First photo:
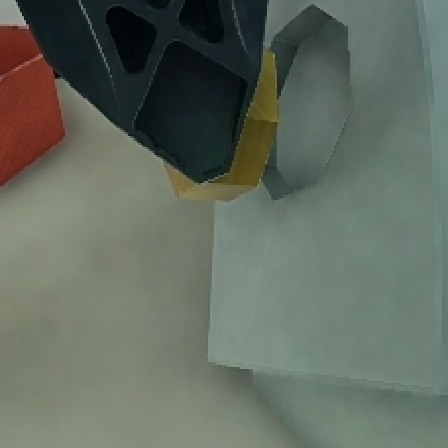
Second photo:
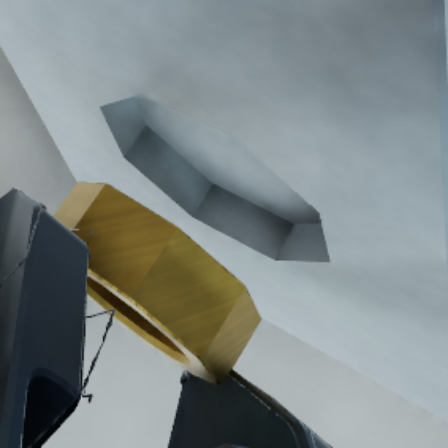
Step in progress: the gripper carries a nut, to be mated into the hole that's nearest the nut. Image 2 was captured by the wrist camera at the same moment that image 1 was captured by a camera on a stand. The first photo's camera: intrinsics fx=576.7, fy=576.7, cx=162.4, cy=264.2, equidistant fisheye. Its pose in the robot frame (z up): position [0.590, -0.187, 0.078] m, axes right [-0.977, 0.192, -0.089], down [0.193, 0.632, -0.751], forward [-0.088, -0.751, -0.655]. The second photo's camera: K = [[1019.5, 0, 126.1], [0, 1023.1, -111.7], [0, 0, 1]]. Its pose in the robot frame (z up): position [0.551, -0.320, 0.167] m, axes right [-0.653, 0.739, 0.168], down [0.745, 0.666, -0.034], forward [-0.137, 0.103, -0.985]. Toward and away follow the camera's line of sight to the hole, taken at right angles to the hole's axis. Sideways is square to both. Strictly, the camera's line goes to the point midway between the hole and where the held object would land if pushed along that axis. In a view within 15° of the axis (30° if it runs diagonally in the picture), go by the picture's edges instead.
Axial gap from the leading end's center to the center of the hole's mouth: 9.0 mm
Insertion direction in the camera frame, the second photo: [0.55, -0.68, 0.48]
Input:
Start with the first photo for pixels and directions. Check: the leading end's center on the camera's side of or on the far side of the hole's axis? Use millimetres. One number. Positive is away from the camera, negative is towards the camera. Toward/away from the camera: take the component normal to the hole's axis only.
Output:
+0.1
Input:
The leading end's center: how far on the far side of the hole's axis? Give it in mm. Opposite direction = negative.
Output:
+0.1
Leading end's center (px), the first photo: [242, 116]
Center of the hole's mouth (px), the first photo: [293, 101]
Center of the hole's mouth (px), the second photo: [211, 182]
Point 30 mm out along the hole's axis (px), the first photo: [126, 65]
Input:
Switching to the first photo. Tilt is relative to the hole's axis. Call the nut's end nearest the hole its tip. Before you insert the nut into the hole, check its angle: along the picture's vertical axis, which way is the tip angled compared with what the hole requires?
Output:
Up
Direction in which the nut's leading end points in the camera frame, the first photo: [0.96, 0.03, 0.27]
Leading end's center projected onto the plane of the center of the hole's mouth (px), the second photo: [203, 190]
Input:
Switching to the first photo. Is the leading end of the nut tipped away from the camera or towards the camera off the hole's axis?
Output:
Towards
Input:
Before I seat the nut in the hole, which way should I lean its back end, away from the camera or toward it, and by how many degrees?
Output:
Toward the camera, by 1.6 degrees.
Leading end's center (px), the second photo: [168, 246]
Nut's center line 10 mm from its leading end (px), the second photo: [124, 313]
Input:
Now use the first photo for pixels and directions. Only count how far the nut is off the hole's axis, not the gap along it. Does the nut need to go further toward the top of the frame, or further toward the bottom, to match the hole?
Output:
Further toward the top
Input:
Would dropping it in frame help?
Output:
No
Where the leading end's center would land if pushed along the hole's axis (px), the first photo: [287, 126]
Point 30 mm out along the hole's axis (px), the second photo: [81, 393]
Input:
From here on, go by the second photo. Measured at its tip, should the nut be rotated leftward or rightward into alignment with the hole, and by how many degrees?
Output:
Leftward, 1.7°
